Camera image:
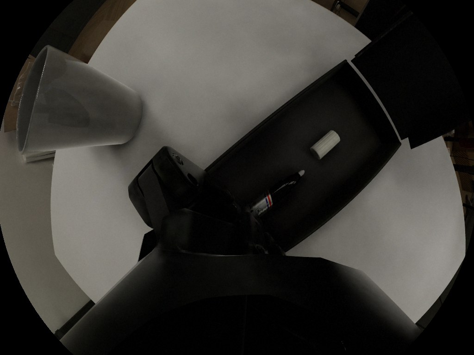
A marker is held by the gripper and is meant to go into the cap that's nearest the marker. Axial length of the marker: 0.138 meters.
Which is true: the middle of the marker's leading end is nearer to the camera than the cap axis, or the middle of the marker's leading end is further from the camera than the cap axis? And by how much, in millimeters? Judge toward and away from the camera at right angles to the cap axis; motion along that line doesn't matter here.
Unclear from this view: somewhere between 3.0 mm nearer and 11.0 mm further. I'd look again from closer, or from another side.
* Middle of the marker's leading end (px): (304, 170)
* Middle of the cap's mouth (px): (314, 153)
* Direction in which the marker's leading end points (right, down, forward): [0.75, -0.63, -0.18]
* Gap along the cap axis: 17.0 mm
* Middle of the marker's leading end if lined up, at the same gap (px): (301, 165)
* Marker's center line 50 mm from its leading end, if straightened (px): (261, 205)
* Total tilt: 1°
